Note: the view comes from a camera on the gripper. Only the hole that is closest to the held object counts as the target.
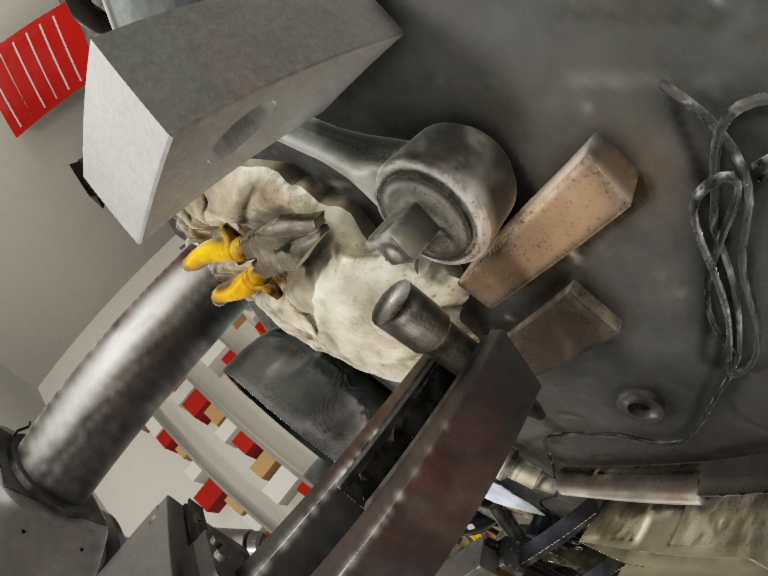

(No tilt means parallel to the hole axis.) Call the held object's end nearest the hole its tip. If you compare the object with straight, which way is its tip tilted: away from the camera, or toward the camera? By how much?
Toward the camera, 3 degrees
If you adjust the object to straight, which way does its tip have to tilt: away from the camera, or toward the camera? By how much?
Away from the camera, 3 degrees
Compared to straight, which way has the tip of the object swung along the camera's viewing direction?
Toward the camera
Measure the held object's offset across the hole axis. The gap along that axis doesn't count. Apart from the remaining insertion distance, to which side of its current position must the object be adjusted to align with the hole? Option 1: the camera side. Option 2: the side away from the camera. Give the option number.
1
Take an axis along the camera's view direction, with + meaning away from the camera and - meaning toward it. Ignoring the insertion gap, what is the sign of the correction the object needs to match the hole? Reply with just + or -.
-
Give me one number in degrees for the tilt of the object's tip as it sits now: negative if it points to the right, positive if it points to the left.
+10°
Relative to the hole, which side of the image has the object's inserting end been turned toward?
Left
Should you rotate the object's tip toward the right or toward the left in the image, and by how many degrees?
Toward the right, 10°
